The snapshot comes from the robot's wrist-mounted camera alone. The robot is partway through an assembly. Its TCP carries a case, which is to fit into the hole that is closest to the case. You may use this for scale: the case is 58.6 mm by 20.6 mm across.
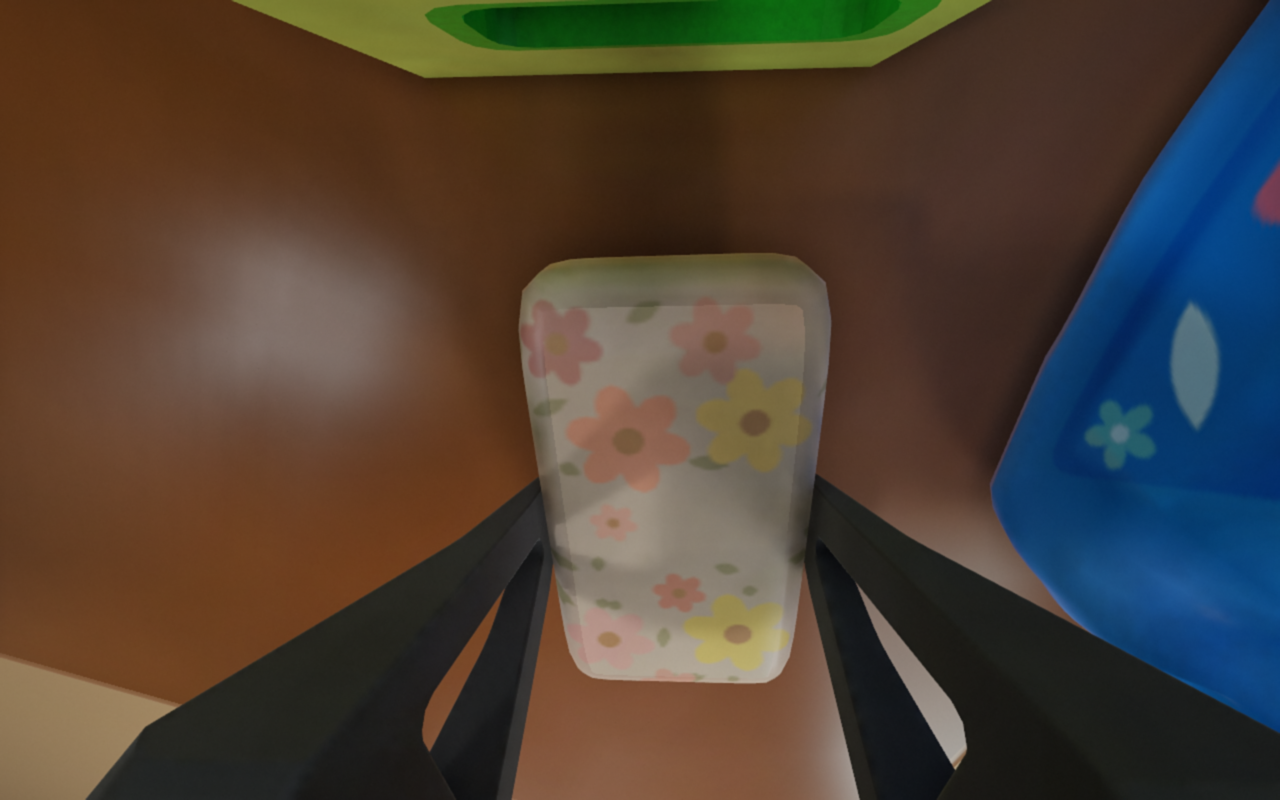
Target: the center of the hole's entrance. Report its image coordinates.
(675, 25)
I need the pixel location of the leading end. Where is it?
(669, 258)
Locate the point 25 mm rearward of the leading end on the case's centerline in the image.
(672, 383)
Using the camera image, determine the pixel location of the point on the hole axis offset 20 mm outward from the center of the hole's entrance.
(673, 176)
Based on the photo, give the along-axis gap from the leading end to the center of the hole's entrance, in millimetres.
33.7
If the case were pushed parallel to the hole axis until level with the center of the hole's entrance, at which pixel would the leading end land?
(672, 34)
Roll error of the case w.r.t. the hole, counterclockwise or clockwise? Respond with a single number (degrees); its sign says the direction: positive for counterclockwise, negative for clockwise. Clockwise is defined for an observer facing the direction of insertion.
-1
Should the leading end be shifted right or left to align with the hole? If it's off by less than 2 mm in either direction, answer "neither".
neither
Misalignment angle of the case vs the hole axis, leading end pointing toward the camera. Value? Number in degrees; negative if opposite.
1
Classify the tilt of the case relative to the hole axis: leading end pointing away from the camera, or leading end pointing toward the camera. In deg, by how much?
1° toward
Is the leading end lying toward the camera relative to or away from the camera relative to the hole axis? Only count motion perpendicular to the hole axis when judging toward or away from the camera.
Away
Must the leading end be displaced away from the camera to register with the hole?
No
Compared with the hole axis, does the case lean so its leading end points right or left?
Left
